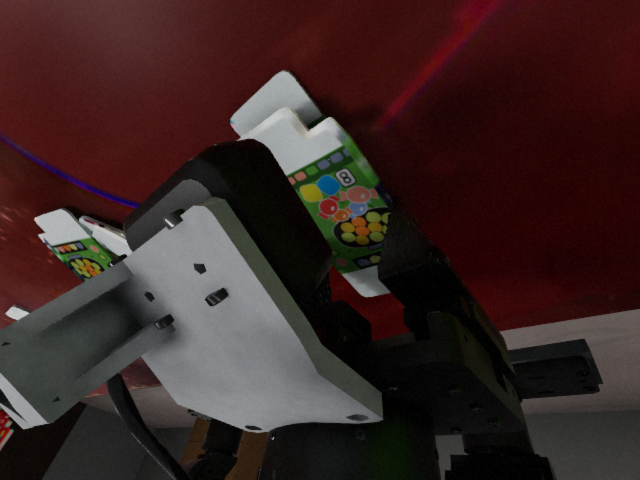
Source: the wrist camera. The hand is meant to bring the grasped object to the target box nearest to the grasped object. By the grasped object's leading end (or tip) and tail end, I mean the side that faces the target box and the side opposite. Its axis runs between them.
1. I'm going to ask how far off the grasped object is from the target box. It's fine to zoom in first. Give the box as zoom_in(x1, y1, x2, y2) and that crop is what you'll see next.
zoom_in(140, 30, 530, 420)
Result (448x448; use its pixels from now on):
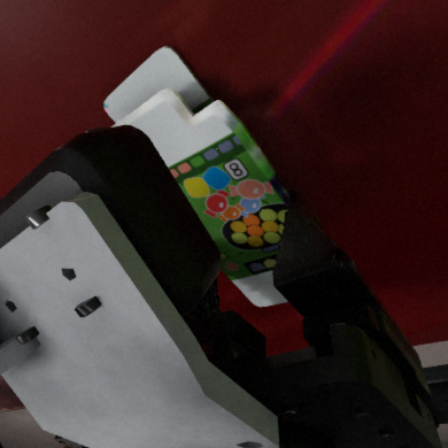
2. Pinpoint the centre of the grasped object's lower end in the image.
(235, 215)
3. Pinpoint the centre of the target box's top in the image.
(210, 187)
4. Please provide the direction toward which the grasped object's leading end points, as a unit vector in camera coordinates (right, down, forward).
[0.27, -0.69, 0.68]
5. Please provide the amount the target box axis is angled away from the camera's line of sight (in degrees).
38
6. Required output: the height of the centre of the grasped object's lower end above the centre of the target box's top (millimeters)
21
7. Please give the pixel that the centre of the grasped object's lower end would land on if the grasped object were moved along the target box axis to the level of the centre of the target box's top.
(238, 189)
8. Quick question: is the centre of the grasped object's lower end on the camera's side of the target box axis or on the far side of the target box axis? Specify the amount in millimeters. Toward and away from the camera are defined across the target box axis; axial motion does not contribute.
1 mm to the camera's side
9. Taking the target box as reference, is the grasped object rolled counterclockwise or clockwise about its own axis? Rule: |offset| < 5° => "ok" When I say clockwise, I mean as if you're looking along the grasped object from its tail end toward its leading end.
ok
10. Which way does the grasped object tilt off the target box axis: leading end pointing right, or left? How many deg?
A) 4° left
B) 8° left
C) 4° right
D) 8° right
D
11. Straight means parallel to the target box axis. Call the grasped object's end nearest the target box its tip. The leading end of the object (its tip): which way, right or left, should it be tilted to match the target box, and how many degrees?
Left, 8°
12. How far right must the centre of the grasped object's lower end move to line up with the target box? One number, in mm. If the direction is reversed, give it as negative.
-15
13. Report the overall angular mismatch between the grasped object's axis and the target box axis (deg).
8
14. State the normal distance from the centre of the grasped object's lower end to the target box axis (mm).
15
